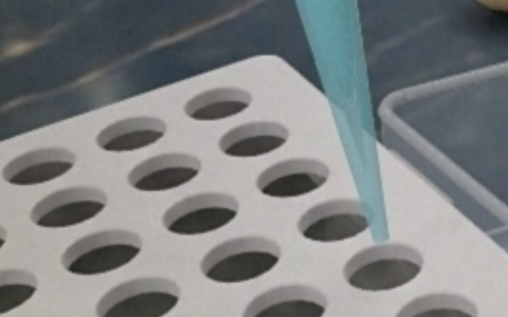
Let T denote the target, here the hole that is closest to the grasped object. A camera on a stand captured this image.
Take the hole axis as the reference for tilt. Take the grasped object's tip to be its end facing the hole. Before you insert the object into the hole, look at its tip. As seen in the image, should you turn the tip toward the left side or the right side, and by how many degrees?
The left side, 4 degrees

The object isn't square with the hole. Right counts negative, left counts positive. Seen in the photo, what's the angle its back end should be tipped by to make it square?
-4°

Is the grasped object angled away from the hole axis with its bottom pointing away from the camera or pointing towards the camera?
towards

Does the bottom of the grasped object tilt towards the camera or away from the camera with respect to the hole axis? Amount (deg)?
7° towards

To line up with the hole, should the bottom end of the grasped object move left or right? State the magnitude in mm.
0 mm
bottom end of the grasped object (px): (381, 239)
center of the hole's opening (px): (383, 265)
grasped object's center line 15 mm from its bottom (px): (349, 102)
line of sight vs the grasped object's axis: 62°
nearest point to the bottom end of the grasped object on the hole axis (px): (379, 241)
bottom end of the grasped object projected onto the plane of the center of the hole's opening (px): (385, 264)
